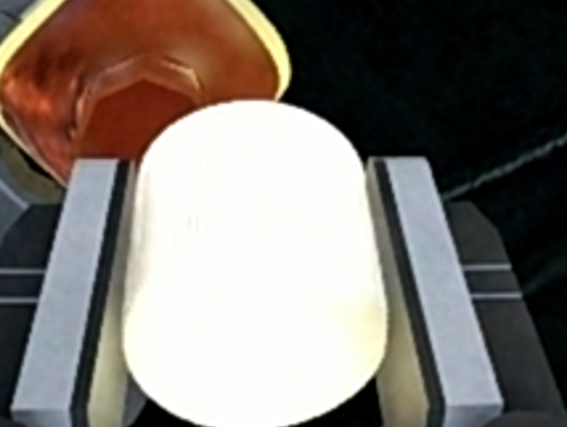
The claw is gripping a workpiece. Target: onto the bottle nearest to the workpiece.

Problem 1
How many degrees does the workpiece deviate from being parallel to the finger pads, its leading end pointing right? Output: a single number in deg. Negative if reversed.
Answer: 0
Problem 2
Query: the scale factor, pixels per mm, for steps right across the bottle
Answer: 6.1
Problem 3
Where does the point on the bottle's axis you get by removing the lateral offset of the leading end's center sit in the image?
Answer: [145, 197]
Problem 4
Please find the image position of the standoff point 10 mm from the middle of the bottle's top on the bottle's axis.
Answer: [145, 160]
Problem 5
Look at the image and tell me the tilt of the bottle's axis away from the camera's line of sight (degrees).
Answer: 13°
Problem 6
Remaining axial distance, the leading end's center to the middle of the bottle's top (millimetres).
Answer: Hard to tell from nearly end-on: roughly 25 to 41 mm. A side view would settle it.
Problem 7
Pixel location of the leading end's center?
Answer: [253, 191]
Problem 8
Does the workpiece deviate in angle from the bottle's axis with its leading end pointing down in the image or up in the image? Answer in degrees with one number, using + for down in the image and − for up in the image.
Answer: -25
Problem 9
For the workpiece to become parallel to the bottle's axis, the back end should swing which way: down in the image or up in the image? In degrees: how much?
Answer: Up, 25°
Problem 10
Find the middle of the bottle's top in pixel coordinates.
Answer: [145, 145]
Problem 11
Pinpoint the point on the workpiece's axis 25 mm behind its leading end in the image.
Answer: [256, 344]
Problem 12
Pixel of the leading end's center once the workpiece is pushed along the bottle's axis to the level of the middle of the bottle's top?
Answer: [232, 141]
